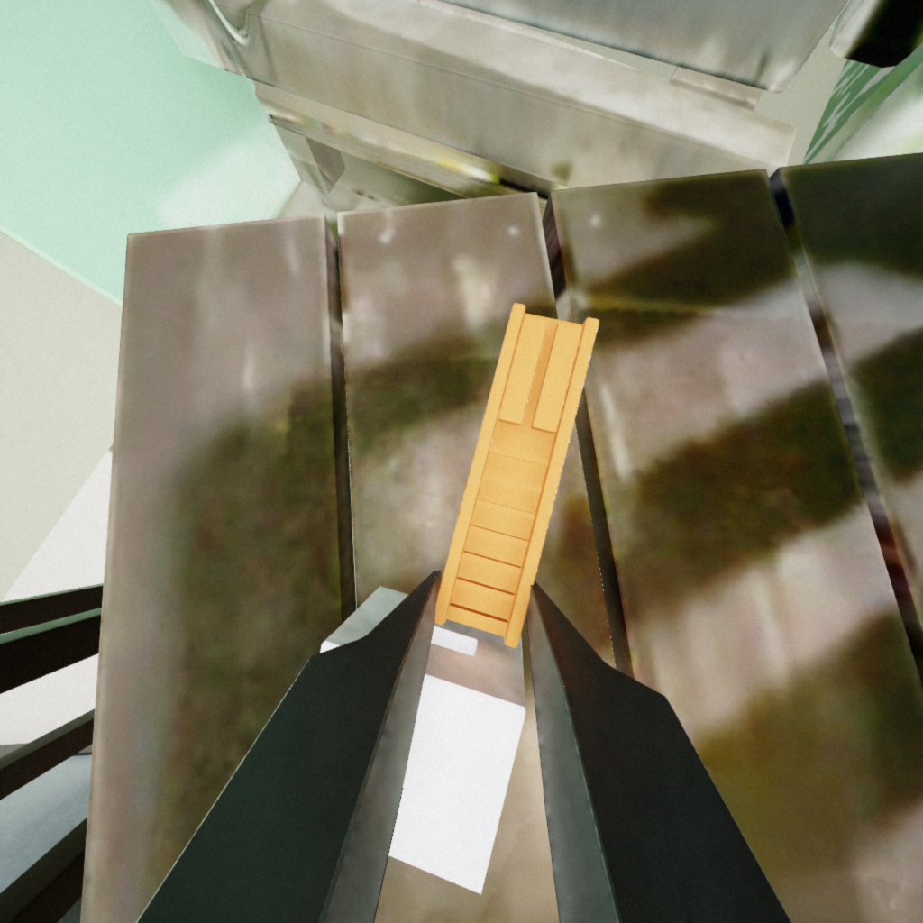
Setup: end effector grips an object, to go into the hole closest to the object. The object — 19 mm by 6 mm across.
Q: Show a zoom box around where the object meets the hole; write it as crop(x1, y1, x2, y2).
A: crop(310, 300, 770, 760)
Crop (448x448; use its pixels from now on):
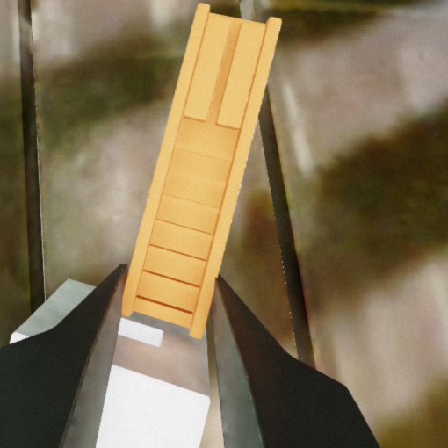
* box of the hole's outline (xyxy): [75, 306, 163, 347]
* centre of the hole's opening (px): (121, 325)
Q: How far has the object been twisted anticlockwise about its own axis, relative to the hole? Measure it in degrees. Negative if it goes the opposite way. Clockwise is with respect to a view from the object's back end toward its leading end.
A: +2
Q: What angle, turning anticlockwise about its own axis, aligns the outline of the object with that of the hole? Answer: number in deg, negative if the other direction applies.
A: -2
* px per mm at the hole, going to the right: 4.3
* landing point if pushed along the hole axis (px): (156, 337)
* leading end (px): (159, 321)
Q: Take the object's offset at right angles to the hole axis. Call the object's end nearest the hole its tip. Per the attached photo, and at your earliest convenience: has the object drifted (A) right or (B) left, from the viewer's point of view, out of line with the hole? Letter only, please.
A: A
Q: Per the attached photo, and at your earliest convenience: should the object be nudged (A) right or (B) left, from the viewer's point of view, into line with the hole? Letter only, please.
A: B
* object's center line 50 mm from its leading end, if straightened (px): (211, 103)
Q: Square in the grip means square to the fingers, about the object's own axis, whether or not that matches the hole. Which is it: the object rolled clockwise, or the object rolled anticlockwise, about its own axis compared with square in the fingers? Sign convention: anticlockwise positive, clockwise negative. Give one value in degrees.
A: -2
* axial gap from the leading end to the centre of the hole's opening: 4 mm
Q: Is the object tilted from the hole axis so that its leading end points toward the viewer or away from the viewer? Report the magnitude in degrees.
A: toward, 4°
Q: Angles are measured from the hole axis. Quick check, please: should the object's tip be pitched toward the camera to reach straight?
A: No
